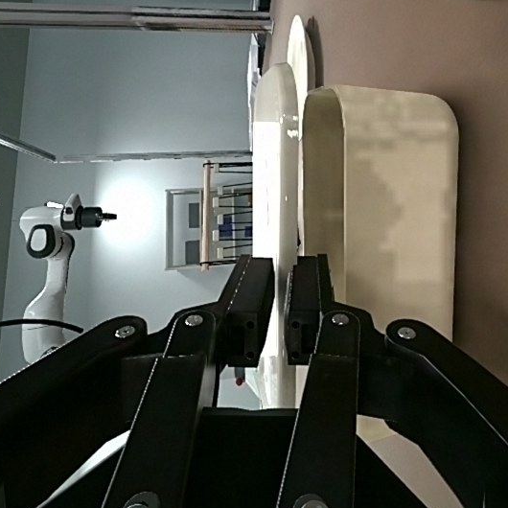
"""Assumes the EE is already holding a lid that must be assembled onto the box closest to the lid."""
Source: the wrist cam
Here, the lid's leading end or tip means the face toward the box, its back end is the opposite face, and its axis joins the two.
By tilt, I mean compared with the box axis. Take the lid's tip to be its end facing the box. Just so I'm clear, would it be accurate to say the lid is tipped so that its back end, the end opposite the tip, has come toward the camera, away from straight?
Yes
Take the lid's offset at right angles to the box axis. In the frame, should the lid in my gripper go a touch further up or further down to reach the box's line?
down
